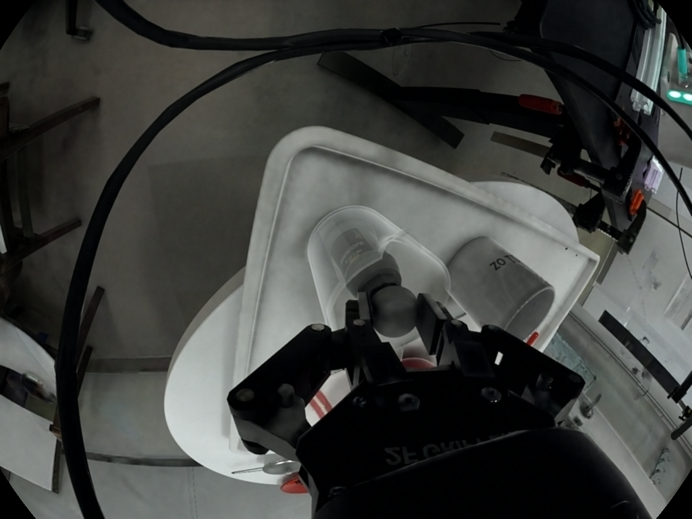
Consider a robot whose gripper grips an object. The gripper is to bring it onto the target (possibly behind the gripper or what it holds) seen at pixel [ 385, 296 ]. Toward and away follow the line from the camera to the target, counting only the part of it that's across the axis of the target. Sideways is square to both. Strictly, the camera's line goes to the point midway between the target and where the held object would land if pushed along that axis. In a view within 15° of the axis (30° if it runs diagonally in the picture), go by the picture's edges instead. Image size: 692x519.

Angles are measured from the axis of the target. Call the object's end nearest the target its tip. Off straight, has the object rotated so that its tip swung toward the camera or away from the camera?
Away from the camera
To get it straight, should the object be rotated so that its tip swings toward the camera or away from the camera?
Toward the camera
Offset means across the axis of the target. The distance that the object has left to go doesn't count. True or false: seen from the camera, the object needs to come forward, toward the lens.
True
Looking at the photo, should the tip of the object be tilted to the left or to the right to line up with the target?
To the left.
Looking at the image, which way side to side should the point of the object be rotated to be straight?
Left
